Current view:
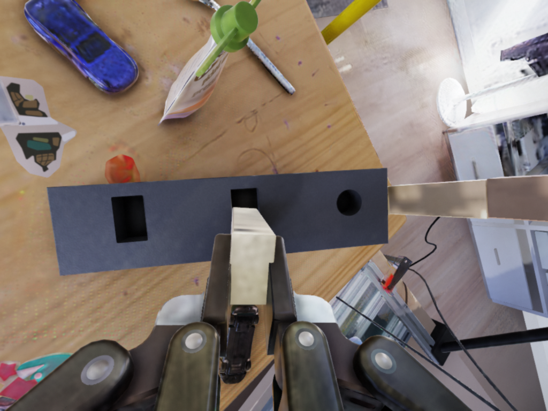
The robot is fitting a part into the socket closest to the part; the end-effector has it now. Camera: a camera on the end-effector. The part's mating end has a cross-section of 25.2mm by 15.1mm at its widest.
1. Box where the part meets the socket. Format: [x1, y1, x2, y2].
[160, 150, 320, 310]
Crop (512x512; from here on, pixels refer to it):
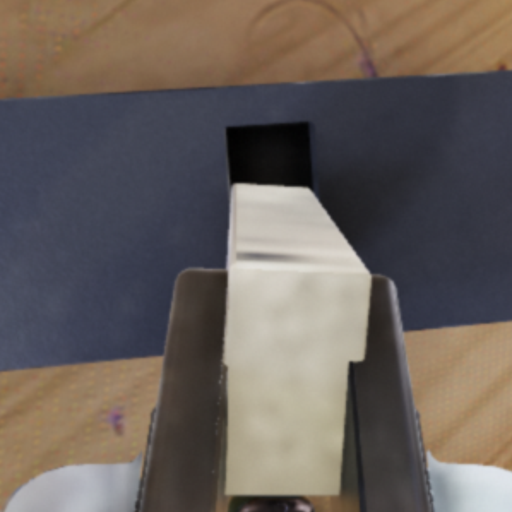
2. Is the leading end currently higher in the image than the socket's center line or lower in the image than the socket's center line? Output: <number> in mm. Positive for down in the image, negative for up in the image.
10
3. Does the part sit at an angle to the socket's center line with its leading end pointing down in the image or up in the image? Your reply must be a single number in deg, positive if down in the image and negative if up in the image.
-1.4
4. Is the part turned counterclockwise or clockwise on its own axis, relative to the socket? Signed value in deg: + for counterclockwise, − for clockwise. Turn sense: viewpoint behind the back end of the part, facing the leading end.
-8.1
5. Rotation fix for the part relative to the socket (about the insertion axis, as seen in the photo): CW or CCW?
CCW
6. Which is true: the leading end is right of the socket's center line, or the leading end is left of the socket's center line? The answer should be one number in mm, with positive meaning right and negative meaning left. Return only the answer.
-2
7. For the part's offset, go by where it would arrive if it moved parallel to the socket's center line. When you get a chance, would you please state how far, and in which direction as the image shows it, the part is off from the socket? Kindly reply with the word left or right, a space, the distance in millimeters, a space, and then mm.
left 2 mm
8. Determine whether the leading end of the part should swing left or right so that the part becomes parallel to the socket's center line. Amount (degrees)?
0.8° right
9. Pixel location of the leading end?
(267, 248)
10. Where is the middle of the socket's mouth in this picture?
(274, 194)
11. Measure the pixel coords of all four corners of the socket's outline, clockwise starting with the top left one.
(223, 127), (314, 121), (323, 259), (234, 266)
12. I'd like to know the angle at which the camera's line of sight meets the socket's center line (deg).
6.9
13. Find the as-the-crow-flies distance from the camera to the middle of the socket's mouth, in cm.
16.7 cm
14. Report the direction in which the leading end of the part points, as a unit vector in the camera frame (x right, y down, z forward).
[-0.16, -0.12, 0.98]
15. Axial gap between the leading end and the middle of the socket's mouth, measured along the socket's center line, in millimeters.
Unclear when looking along the axis: roughly 0 to 12 mm. A side view would settle it.
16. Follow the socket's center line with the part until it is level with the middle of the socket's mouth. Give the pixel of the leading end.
(266, 244)
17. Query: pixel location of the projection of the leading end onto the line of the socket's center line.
(275, 197)
